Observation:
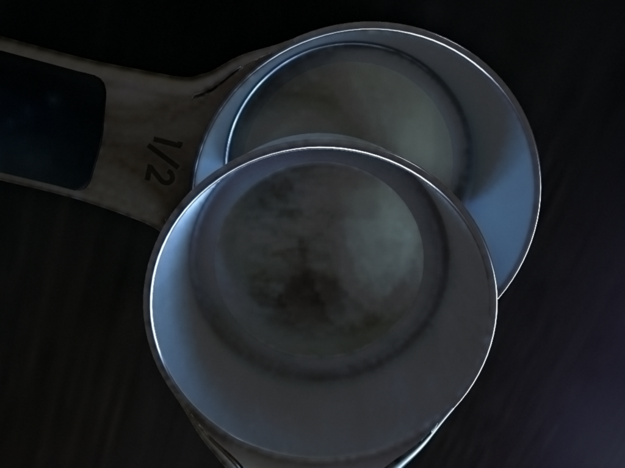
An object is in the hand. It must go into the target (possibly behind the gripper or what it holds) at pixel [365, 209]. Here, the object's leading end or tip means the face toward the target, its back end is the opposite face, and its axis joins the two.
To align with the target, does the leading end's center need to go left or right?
right
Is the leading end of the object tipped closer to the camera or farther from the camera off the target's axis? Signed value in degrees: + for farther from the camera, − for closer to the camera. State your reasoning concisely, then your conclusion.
If it were straight, the object would be seen about 22° from end-on
It's seen about 20° from end-on
Its back end leans 22 - 20 = 2° closer to the camera, so its leading end points farther from the camera
Final answer: 2
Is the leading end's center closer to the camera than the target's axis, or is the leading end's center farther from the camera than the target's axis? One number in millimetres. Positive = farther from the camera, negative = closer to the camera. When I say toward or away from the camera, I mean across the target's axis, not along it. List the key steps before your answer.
Leading end at x=319, y=263, target at x=365, y=209
Gap along the axis ≈ 3.0 mm
Pushed straight in, it lands at x=318, y=257
Its miss has a component of 33.6 px farther from the camera
Scale that way ≈ 4.55 px/mm
Offset = 33.6 / 4.55 = 7.4 mm
Final answer: 7.4
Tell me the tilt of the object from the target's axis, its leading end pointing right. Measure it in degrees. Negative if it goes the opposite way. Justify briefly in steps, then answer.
Leading end at x=319, y=263
20 mm back along its center line: x=320, y=302
If it were straight, that would be at x=326, y=305
The difference has a component of 4.6 px left
At about 5.72 px/mm, that's 4.6 / 5.72 = 0.8 mm
Its back end leans asin(0.8 / 20) = 2° that way, so its leading end points right
Final answer: 2
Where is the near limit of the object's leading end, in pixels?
x=281, y=137
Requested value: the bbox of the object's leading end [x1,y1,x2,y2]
[189, 132, 449, 378]
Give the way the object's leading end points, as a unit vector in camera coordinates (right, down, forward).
[0.00, -0.30, 0.95]
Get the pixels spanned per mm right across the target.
4.9
